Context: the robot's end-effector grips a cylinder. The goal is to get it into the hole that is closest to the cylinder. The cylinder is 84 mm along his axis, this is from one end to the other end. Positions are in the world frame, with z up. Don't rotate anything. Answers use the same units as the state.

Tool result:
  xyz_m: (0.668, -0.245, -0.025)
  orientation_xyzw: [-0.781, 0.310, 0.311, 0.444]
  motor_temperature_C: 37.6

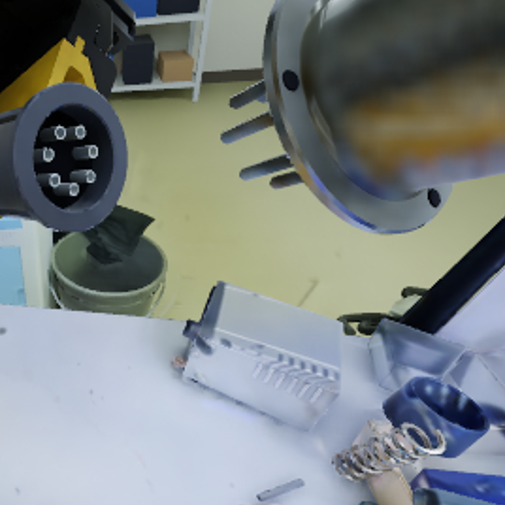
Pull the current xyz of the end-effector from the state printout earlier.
(0.668, -0.245, -0.025)
